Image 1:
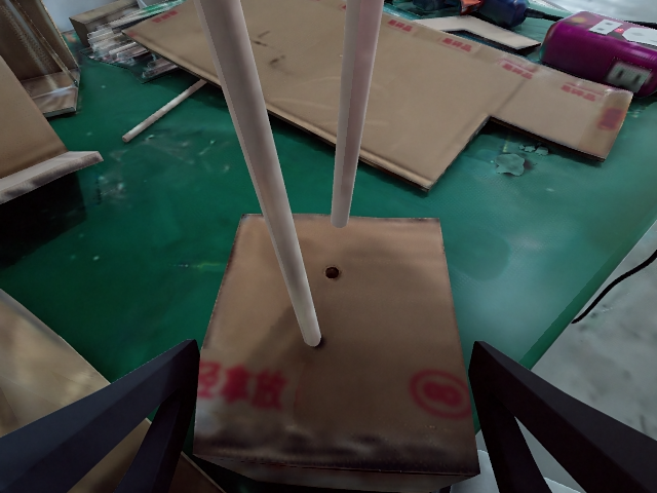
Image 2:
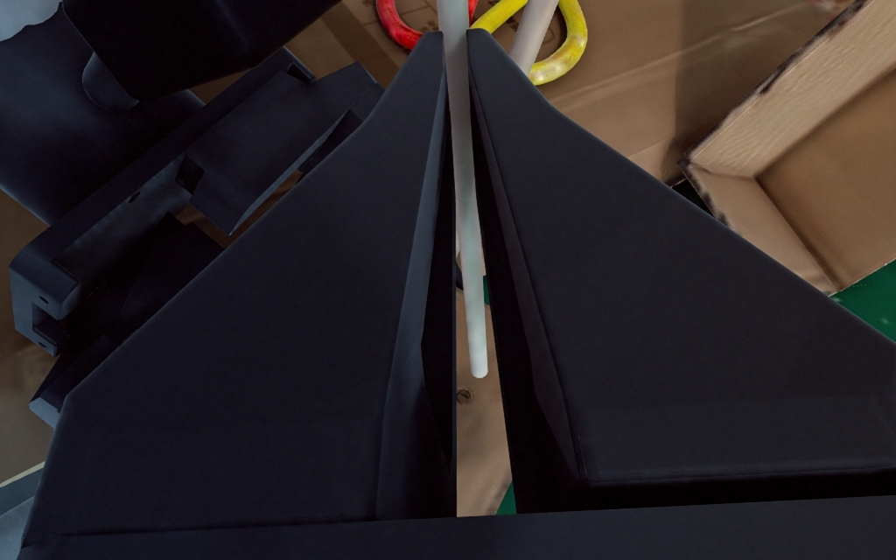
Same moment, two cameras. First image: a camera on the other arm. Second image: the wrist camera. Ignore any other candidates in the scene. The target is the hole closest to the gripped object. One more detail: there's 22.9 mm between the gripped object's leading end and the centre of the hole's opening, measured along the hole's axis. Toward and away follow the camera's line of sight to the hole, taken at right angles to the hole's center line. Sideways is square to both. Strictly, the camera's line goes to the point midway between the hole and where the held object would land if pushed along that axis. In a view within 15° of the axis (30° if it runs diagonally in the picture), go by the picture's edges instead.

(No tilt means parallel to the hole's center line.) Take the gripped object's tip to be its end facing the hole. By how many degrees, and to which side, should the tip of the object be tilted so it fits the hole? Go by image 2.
15° to the left
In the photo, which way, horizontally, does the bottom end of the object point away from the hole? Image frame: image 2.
Right
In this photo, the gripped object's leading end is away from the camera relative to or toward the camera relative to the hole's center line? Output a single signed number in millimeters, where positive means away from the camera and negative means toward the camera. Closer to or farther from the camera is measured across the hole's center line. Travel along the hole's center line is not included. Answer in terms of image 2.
-2.3
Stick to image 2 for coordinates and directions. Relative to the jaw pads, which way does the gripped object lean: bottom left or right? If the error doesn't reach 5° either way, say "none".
none
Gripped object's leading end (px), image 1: [339, 221]
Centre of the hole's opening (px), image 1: [332, 272]
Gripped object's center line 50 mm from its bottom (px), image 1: [358, 56]
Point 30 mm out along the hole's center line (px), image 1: [329, 203]
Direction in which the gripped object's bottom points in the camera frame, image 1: [-0.03, 0.41, 0.91]
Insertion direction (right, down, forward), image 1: [0.03, 0.63, 0.77]
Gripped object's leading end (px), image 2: [479, 371]
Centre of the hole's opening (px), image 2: [463, 395]
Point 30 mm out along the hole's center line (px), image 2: [486, 352]
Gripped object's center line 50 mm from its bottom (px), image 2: [471, 259]
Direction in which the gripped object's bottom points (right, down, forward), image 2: [0.08, 0.61, 0.79]
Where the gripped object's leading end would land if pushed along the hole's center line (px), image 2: [462, 402]
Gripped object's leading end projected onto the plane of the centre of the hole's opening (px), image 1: [339, 271]
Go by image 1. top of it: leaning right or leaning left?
right
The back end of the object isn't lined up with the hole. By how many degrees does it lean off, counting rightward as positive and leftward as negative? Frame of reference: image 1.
+3°
